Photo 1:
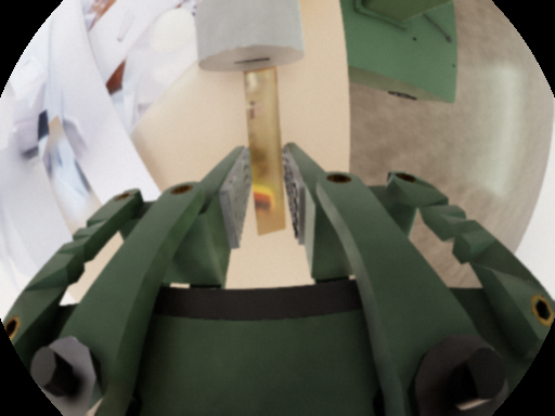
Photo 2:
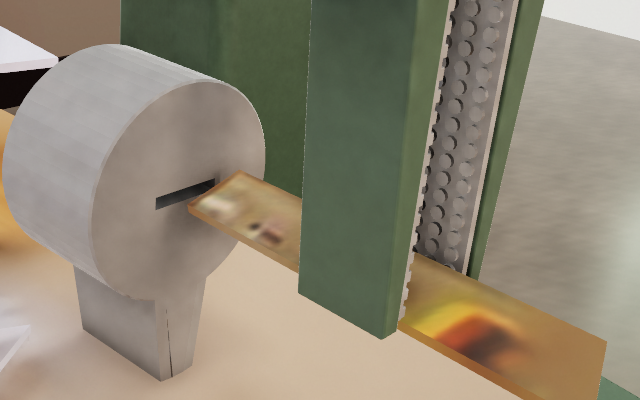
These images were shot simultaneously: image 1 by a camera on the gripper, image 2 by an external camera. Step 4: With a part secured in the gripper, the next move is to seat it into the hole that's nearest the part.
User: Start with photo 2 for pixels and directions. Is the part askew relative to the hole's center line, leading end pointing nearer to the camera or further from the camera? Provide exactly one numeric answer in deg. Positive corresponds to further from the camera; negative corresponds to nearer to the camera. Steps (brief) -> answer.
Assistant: If it were straight, the part would be seen about 50° from end-on
It's seen about 49° from end-on
Its tail end leans 50 - 49 = 1° nearer to the camera, so its leading end points further from the camera
Answer: +1

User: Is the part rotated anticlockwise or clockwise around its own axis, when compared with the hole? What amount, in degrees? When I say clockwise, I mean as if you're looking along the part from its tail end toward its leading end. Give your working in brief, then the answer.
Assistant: Across its leading end, its midline runs from (185, 207) to (239, 173)
Matched to the hole, that would run from (184, 199) to (240, 181)
So it's rolled about 14° anticlockwise
Answer: Anticlockwise, 14°

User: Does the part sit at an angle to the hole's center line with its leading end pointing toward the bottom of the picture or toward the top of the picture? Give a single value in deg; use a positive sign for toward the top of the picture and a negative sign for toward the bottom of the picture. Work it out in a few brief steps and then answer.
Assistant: Leading end at (213, 190)
50 mm back along its center line: (366, 267)
If it were straight, that would be at (369, 264)
The difference has a component of 3.5 px toward the bottom of the picture
At about 4.5 px/mm, that's 3.5 / 4.5 = 0.8 mm
Its tail end leans asin(0.8 / 50) = 1° that way, so its leading end points toward the top of the picture
Answer: +1

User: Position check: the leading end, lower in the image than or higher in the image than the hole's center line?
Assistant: Higher

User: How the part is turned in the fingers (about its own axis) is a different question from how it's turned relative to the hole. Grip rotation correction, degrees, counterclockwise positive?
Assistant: -13°

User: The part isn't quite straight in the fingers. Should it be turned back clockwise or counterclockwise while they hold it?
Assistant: It should be turned back clockwise, 13 degrees.

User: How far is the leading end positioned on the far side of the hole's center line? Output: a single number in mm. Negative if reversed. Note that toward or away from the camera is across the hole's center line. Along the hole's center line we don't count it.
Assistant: +2.6

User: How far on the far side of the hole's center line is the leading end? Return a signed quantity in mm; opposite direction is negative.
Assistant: +2.6
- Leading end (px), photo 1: (260, 67)
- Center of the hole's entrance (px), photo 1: (251, 60)
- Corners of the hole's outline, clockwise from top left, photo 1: (233, 62), (269, 58), (269, 59), (234, 63)
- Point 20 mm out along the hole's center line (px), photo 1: (254, 93)
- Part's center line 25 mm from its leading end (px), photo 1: (262, 109)
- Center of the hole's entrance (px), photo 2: (186, 193)
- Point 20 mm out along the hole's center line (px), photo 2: (242, 221)
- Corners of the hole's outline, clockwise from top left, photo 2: (155, 197), (214, 178), (214, 189), (155, 210)
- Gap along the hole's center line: 5.4 mm
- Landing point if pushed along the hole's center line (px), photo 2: (198, 182)
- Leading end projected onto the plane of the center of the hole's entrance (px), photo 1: (259, 59)
